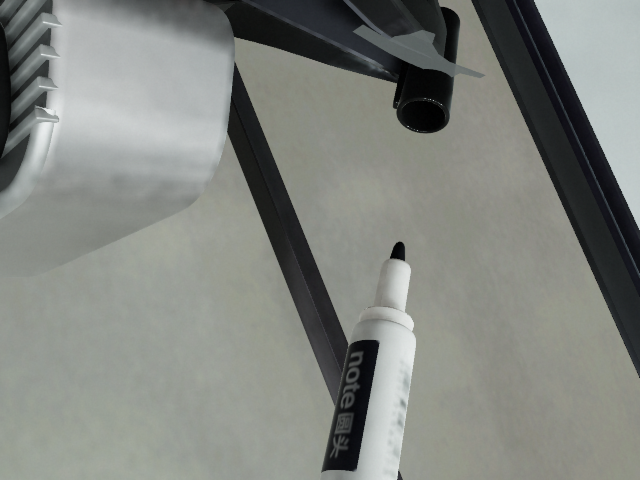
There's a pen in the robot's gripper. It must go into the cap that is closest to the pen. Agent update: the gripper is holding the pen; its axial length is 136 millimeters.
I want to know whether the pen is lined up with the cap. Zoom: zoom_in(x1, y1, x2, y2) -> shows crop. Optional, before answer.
zoom_in(190, 30, 560, 400)
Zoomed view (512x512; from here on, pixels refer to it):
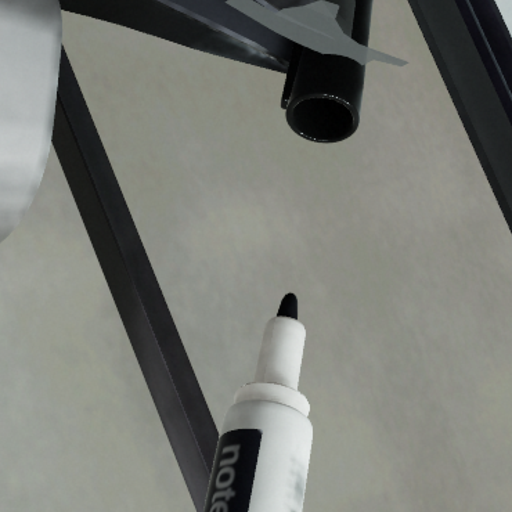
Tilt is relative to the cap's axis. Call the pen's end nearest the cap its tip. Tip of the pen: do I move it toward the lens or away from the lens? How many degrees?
Toward the lens, 6°
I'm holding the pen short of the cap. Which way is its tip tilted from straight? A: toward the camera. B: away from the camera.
B
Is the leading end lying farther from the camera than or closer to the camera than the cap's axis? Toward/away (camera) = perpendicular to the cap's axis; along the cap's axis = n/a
Farther
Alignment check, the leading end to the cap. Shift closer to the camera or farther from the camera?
Closer
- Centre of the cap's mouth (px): (321, 119)
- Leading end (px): (291, 293)
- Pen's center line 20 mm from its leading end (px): (274, 387)
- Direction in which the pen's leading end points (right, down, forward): [0.21, -0.80, 0.57]
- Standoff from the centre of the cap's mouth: 34.5 mm
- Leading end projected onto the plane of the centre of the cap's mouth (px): (318, 147)
